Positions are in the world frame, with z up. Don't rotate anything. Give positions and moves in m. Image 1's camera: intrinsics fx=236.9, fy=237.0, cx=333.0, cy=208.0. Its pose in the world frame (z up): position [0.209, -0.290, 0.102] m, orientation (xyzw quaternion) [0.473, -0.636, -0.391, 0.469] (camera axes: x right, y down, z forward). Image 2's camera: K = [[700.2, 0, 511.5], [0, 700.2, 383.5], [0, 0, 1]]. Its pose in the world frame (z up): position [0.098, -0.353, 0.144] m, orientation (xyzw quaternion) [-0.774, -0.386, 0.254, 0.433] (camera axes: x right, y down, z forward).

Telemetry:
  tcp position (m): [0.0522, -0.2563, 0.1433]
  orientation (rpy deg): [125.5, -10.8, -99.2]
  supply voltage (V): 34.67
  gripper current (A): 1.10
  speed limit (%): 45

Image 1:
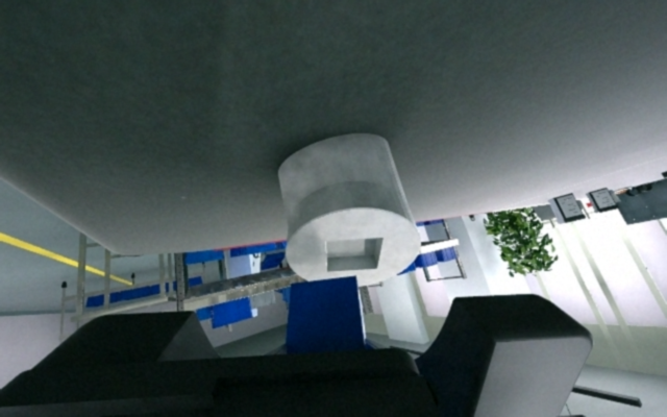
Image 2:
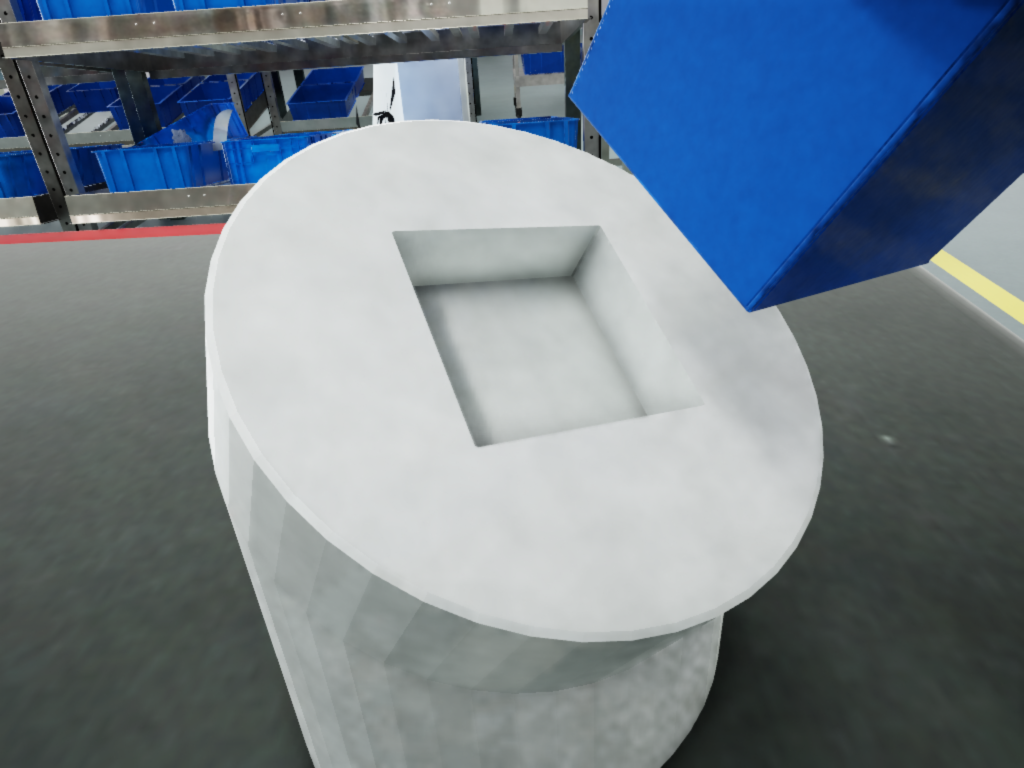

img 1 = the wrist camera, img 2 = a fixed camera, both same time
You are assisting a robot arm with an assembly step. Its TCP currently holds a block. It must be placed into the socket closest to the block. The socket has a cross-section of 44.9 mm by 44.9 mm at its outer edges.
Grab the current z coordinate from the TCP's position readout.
0.1433
